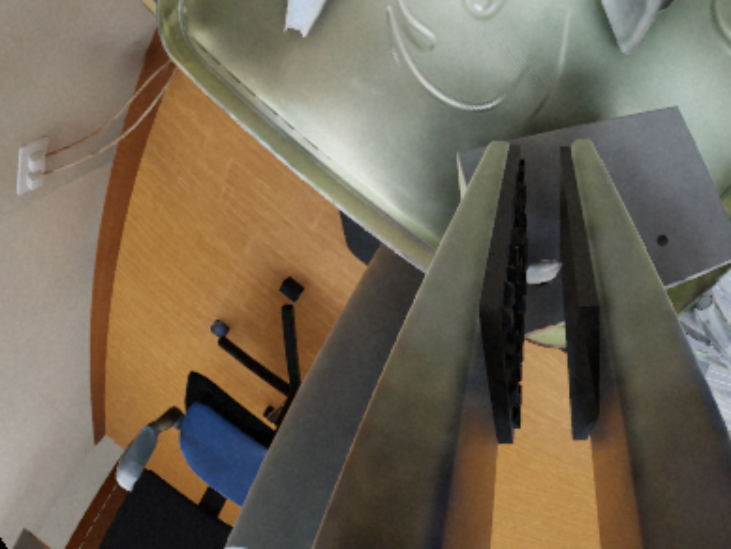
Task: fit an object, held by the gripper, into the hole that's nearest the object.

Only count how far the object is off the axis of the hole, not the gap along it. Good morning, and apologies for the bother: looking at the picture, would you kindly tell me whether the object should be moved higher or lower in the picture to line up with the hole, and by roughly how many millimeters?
Higher, by 1.0 mm

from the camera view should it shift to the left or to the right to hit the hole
to the right

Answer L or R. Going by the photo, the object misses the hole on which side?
L
